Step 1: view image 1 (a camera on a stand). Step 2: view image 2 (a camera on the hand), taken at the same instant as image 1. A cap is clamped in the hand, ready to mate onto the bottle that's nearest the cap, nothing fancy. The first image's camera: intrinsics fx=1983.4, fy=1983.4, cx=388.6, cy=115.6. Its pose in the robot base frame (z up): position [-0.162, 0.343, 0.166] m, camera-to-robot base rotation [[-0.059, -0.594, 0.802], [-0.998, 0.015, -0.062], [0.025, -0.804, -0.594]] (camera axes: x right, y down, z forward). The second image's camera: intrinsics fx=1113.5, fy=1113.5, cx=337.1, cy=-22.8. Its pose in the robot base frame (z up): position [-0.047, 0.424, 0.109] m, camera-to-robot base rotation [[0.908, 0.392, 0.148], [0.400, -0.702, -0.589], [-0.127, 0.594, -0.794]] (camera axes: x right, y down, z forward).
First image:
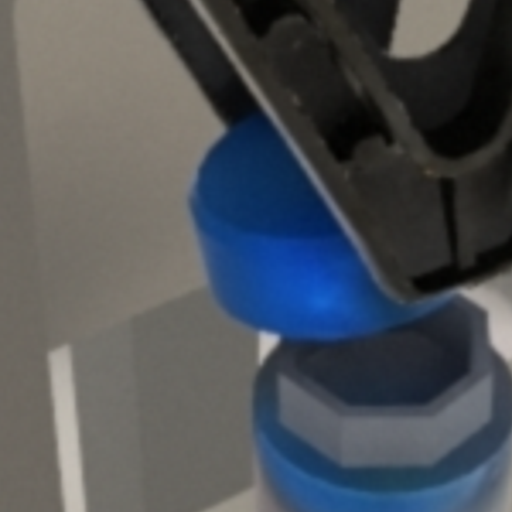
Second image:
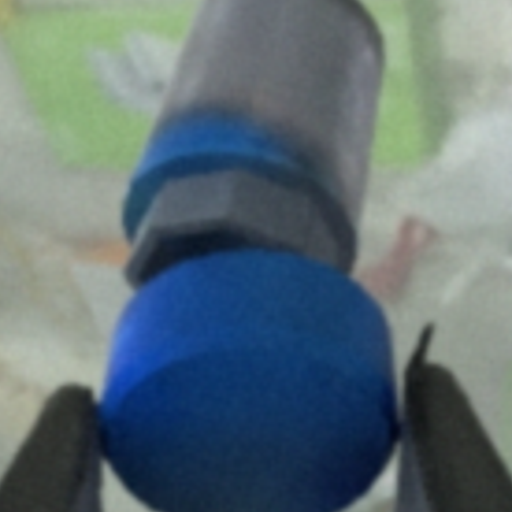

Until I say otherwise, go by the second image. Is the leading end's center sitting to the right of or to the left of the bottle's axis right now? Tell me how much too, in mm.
4.0 mm right
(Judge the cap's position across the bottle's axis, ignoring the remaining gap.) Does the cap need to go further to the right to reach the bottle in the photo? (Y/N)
N
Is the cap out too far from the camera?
No
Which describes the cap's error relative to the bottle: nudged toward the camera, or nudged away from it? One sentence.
It's nudged toward the camera.
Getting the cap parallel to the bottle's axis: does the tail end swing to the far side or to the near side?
Far side
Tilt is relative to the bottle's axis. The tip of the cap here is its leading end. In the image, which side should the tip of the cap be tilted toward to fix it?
Right
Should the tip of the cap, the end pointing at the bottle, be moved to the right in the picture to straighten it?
Yes
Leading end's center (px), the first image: x=348, y=249
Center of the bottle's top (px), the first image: x=385, y=340
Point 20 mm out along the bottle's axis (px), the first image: x=390, y=167
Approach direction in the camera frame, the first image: [-0.03, 0.80, 0.59]
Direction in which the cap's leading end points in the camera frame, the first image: [0.16, 0.84, 0.51]
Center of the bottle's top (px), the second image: x=224, y=289
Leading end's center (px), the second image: x=252, y=354
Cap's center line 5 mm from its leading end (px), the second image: x=251, y=399
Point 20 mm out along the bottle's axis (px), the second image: x=175, y=481
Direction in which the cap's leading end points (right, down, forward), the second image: [-0.04, -0.50, 0.87]
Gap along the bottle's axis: 8.1 mm
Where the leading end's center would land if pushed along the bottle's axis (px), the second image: x=268, y=283
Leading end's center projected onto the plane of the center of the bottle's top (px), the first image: x=347, y=316
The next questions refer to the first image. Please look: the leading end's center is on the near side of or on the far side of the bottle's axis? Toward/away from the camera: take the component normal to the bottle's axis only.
Far side
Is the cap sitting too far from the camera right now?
Yes
